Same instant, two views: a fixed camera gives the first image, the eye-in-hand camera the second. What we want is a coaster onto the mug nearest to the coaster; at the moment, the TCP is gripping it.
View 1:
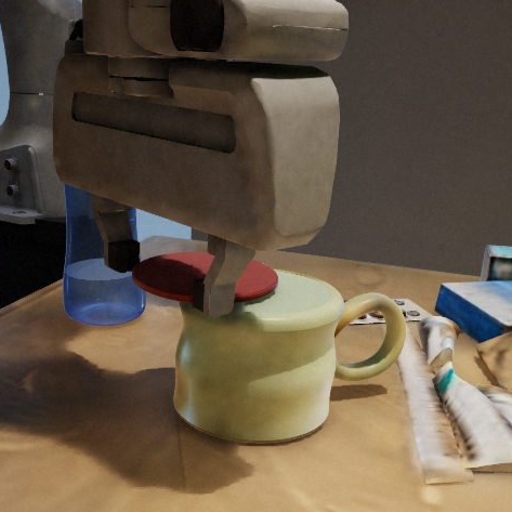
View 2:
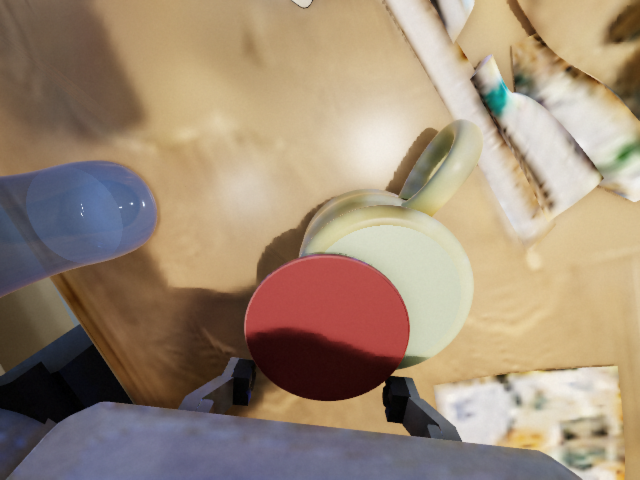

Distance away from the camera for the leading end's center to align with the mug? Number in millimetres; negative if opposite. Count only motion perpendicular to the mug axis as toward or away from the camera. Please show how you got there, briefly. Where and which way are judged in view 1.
View 1: leading end at (204, 278), mug at (261, 289)
View 2: leading end at (326, 330), mug at (382, 299)
Let g be the gap along the axis, d the offset away from view 1's camera, and s the offset to the right in view 1
s ≈ -34.7 mm
In view 1 it looks 4.5 mm out along the axis: 0.95 g + 0.31 d + 0.01 s = 4.5
In view 2 it looks 7.7 mm out along the axis: 0.48 g - 0.82 d - 0.32 s = 7.7
Solving: g = 3.1 mm, d = 6.0 mm
So: -6.0
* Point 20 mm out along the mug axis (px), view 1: (263, 256)
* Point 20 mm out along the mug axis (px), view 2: (389, 318)
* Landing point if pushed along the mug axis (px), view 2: (326, 326)
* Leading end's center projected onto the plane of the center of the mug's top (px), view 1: (204, 283)
